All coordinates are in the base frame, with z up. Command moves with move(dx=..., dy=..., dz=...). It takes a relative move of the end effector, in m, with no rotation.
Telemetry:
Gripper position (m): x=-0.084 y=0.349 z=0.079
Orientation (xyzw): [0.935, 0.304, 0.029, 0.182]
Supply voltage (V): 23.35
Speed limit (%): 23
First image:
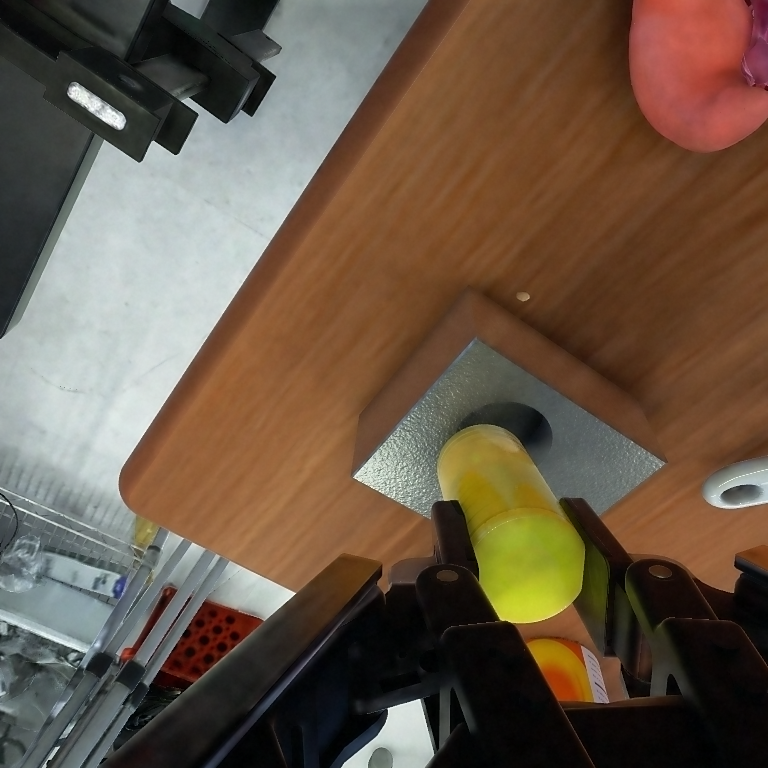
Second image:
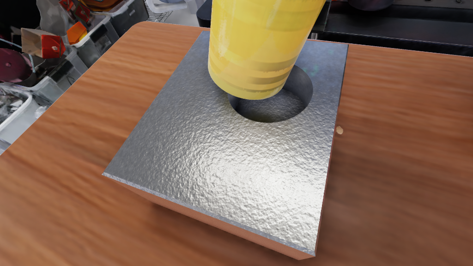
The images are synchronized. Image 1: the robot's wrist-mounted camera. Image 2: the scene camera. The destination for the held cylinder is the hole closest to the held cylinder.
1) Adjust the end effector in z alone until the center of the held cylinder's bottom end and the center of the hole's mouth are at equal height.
move(dx=0.000, dy=0.000, dz=-0.005)
